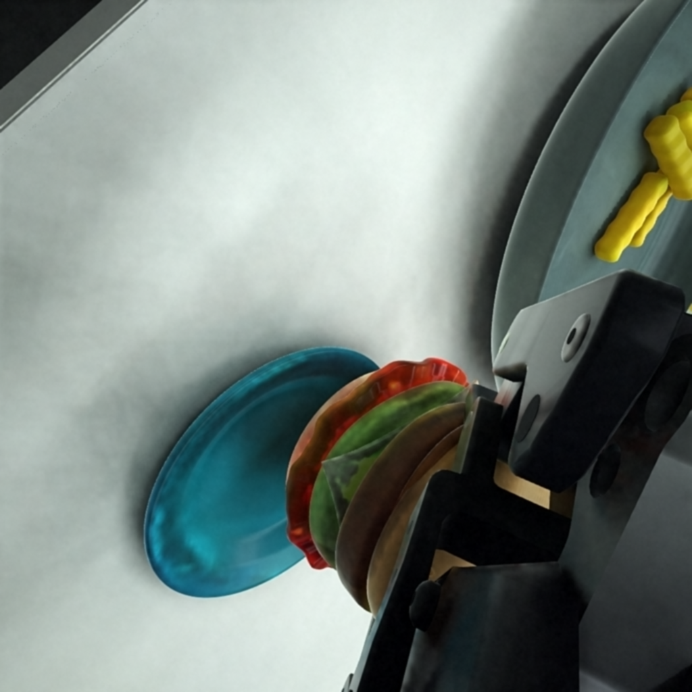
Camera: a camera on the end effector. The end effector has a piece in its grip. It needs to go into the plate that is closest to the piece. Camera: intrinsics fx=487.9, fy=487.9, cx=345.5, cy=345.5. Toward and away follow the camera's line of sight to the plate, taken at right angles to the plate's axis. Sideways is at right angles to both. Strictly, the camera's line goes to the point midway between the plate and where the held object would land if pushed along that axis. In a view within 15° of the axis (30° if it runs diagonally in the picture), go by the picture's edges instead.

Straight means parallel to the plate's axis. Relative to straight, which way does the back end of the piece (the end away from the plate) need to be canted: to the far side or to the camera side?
Far side
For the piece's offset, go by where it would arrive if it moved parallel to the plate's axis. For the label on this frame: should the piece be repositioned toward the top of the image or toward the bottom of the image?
Bottom
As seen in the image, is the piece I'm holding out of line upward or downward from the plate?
upward
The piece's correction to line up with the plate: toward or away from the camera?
Toward
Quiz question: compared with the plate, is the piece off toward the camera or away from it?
Away from it
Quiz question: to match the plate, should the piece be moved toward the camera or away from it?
Toward it
